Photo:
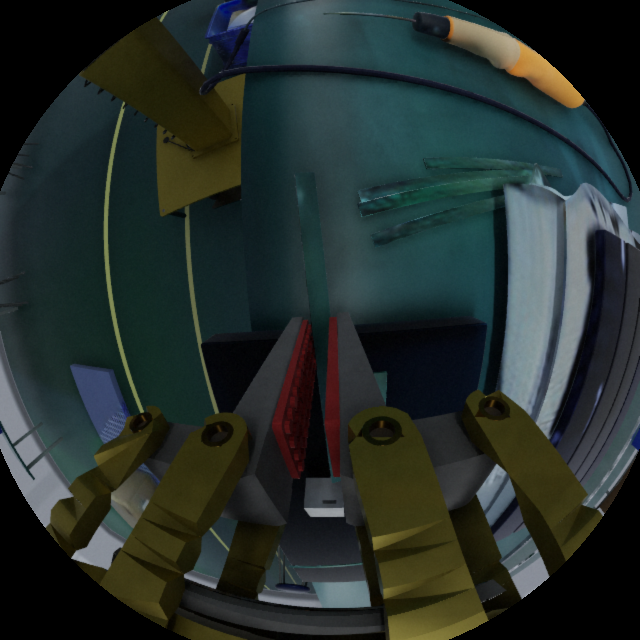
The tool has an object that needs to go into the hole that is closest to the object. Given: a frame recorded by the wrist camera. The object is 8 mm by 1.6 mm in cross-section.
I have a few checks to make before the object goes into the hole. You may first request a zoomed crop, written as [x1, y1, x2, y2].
[320, 440, 420, 540]
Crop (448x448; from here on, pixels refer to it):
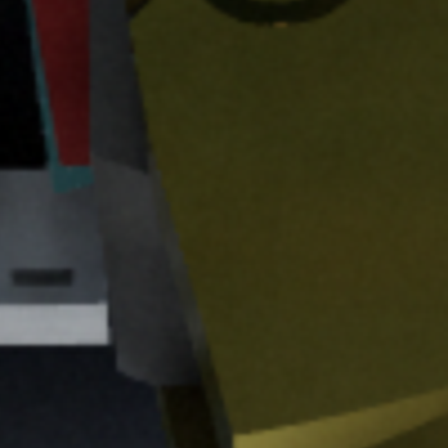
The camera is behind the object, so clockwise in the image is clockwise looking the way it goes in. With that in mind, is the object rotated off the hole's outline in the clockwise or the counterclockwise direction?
It's rotated off in the counterclockwise direction.
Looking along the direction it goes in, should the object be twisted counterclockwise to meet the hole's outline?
No.
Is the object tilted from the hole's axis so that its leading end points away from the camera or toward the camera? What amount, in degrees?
Unclear from this view: somewhere between 66 deg toward and 14 deg away. A closer look or another angle would help.
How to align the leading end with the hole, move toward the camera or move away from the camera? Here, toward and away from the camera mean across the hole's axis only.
toward
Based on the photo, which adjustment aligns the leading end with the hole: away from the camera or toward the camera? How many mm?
toward, 8 mm
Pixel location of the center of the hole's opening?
[40, 277]
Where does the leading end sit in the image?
[82, 182]
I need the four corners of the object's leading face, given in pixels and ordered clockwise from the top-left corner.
[50, 185], [110, 169], [114, 177], [54, 194]
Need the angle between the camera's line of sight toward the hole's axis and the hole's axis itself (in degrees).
14 deg
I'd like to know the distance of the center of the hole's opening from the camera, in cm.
16.2 cm
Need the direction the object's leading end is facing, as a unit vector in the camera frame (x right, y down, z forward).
[0.11, 0.97, 0.20]
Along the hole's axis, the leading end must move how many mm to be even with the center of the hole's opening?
Hard to tell when looking along the axis: probably 7 to 24 mm. A side view would help.
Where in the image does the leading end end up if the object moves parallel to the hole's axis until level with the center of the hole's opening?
[86, 221]
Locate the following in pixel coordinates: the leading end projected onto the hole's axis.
[31, 244]
